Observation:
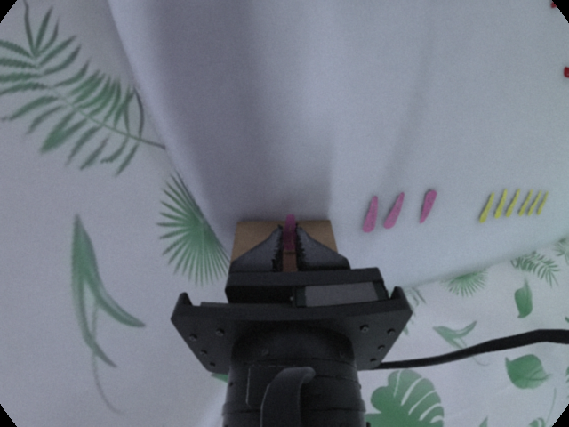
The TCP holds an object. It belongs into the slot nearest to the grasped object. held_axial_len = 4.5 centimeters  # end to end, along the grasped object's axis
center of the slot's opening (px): [288, 253]
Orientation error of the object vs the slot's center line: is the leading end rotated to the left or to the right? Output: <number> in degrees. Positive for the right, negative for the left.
-1.3
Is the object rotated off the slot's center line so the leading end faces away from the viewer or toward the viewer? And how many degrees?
away, 10.4°
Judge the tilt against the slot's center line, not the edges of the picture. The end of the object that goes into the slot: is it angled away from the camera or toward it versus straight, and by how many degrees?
Away from the camera, 10.4°
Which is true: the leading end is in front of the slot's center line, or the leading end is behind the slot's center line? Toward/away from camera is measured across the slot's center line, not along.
behind
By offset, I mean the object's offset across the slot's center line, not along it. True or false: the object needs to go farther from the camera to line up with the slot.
False
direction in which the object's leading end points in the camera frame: [-0.01, 0.64, 0.77]
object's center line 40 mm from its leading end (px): [290, 220]
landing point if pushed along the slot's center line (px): [289, 251]
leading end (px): [289, 249]
